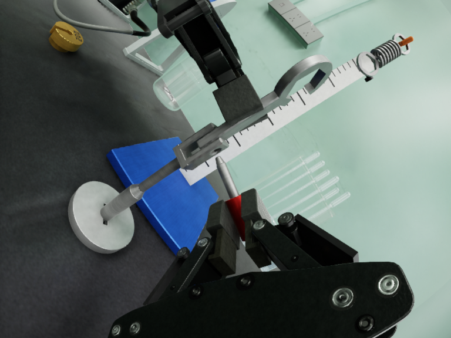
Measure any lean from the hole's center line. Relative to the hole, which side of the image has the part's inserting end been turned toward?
Right

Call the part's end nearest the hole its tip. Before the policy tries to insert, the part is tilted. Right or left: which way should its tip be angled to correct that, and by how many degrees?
Left, 4 degrees

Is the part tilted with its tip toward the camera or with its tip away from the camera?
It's tilted 5° with its tip toward the camera.

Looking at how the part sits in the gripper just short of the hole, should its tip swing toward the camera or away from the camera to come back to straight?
Its tip should swing 5° away from the camera.
